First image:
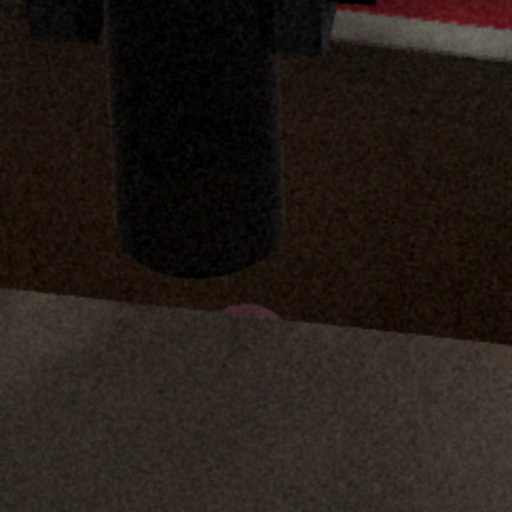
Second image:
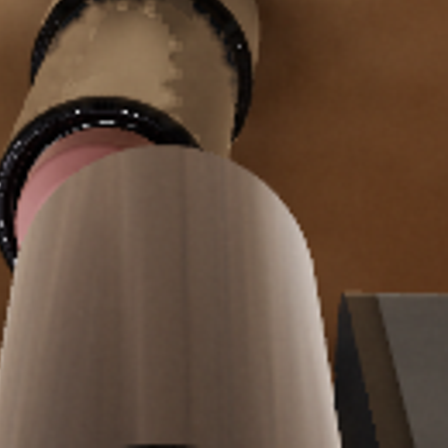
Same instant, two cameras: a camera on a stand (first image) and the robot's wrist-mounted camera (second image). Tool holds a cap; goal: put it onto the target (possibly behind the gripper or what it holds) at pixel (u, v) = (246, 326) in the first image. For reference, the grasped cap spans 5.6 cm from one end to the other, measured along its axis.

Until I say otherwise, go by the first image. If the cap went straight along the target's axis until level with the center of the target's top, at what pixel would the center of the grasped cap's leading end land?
(197, 326)
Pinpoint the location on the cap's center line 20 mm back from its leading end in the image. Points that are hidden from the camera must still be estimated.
(193, 80)
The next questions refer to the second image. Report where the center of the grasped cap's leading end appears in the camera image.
(163, 293)
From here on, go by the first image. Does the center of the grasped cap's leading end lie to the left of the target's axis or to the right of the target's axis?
Left
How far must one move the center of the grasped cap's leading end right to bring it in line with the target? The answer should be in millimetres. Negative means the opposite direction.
+5.4
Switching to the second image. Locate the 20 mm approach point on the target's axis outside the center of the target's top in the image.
(69, 324)
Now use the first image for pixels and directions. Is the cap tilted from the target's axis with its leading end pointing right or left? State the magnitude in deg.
3° right
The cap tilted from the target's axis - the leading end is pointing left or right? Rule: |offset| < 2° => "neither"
Right
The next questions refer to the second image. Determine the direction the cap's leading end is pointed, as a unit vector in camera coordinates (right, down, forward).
[0.03, -0.08, 1.00]
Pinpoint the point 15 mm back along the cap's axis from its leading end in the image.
(163, 366)
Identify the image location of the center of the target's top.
(96, 237)
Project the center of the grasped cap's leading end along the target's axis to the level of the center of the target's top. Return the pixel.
(177, 229)
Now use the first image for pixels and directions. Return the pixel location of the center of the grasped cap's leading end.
(200, 222)
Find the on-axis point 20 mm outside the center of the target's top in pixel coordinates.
(251, 189)
